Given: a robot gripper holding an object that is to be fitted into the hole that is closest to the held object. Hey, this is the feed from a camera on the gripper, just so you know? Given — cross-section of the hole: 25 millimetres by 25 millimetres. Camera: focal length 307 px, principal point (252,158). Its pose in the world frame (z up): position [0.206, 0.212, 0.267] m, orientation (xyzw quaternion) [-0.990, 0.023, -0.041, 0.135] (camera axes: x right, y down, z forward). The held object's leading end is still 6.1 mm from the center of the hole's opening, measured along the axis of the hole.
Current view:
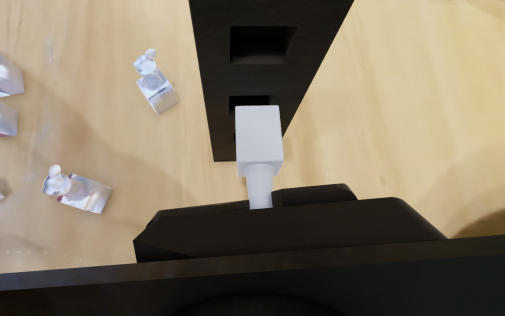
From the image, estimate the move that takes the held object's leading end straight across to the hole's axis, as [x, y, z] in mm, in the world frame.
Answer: [-2.8, 0.0, 1.4]
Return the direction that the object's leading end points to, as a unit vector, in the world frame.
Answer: [0.02, 0.99, -0.13]
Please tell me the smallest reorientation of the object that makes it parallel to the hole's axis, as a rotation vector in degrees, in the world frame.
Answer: [7, 0, 1]
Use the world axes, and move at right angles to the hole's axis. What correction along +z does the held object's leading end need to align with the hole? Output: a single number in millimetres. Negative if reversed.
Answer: 1.4
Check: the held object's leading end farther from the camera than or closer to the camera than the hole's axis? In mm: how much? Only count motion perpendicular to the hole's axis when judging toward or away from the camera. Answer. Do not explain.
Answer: 1.7 mm farther
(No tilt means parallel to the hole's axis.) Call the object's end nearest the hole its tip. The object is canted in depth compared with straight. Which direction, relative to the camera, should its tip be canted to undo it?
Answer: Toward the camera
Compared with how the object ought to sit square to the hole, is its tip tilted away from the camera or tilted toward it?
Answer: Away from the camera
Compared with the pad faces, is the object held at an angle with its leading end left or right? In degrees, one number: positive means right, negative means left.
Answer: 1
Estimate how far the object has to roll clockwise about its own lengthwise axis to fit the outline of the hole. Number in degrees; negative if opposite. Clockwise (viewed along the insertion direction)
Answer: 2
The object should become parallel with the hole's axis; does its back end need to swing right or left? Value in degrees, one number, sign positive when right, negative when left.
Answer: 0
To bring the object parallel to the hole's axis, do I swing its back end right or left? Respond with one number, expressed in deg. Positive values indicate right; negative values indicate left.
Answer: 0
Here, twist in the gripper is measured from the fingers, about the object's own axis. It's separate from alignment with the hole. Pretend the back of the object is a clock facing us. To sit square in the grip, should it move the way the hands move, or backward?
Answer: It should move backward, 8°.
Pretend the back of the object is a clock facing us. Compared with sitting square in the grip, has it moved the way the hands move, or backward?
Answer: It has moved the way the hands move, 8°.
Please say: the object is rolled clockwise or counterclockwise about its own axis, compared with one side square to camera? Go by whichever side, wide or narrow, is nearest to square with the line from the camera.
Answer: clockwise
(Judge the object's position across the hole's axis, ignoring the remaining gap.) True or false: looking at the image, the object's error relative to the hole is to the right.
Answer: True
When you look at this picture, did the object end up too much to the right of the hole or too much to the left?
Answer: right
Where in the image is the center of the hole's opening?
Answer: (250,105)
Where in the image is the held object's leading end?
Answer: (255,116)
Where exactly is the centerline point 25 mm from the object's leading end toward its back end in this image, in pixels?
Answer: (258,155)
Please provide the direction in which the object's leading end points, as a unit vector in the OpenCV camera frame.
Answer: [-0.05, -0.92, 0.39]
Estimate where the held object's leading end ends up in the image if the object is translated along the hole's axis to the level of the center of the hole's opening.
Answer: (255,106)
